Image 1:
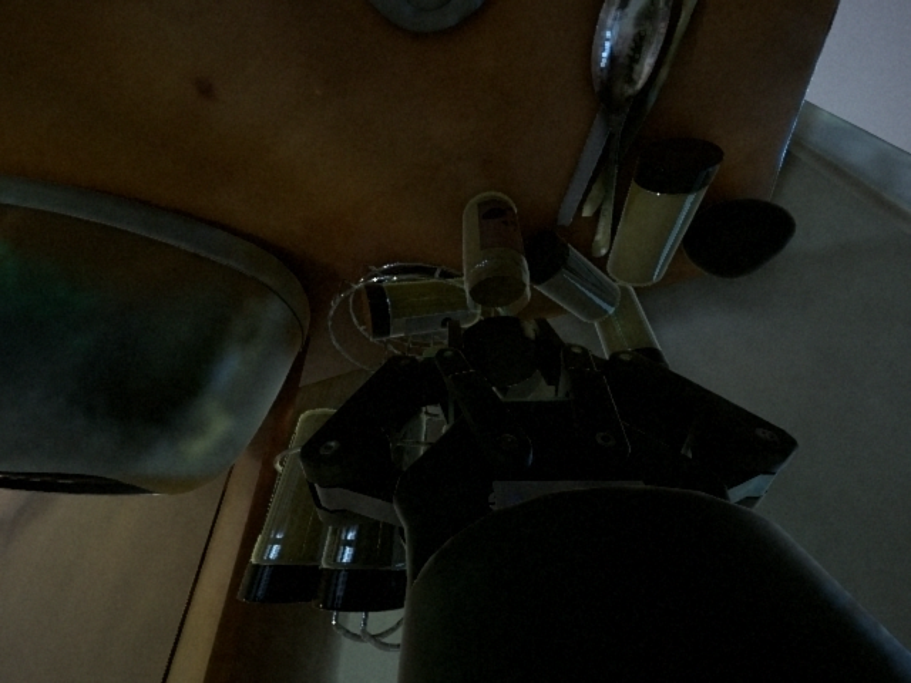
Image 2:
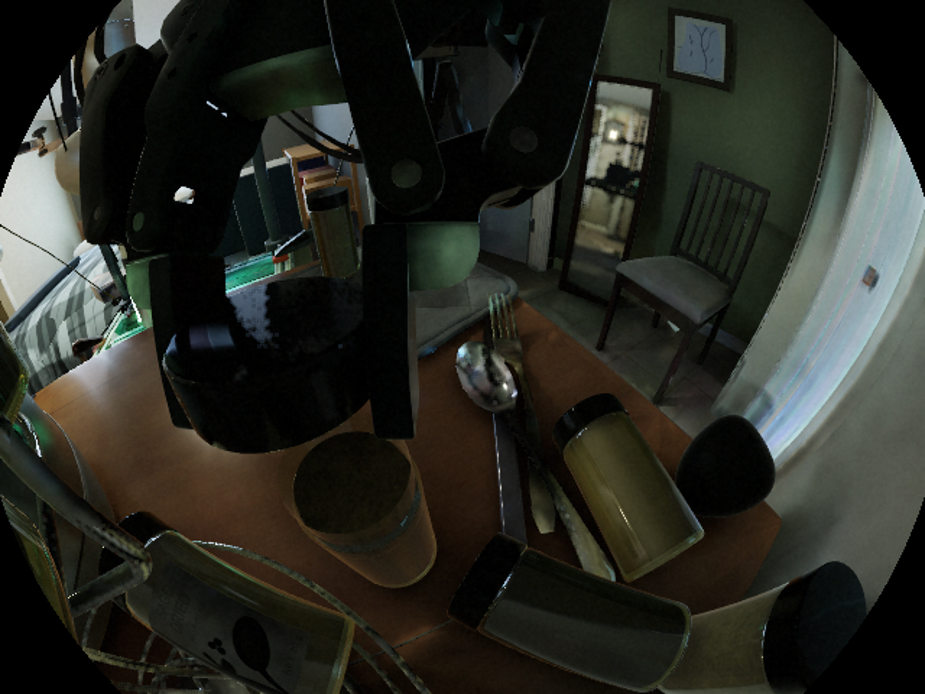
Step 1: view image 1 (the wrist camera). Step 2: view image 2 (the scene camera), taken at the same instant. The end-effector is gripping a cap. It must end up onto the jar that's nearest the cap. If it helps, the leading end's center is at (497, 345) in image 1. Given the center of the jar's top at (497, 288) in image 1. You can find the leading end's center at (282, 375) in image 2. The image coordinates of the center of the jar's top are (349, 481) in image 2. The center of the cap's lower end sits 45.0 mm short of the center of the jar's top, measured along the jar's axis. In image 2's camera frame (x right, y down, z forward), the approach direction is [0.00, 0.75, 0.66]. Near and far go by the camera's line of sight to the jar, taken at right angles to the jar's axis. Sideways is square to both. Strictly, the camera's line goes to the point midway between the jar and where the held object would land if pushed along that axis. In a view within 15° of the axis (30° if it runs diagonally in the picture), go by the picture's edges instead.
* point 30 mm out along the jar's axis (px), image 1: (501, 325)
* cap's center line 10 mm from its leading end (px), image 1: (500, 358)
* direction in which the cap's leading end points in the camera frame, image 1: [-0.02, -0.71, 0.70]
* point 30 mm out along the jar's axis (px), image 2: (316, 423)
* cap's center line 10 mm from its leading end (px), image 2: (269, 332)
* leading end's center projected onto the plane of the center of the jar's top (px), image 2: (339, 477)
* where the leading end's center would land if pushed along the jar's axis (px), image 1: (492, 287)
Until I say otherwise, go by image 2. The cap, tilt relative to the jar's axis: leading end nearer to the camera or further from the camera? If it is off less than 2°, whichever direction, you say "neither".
nearer
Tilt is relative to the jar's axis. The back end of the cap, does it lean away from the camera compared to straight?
Yes
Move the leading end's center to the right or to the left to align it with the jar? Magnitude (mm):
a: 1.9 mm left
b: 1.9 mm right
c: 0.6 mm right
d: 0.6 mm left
b
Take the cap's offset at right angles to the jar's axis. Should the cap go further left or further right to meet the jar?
right
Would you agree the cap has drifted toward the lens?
No
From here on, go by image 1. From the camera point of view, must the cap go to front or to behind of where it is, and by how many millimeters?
To behind, 1.9 mm
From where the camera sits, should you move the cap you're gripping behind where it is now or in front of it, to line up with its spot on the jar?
Behind
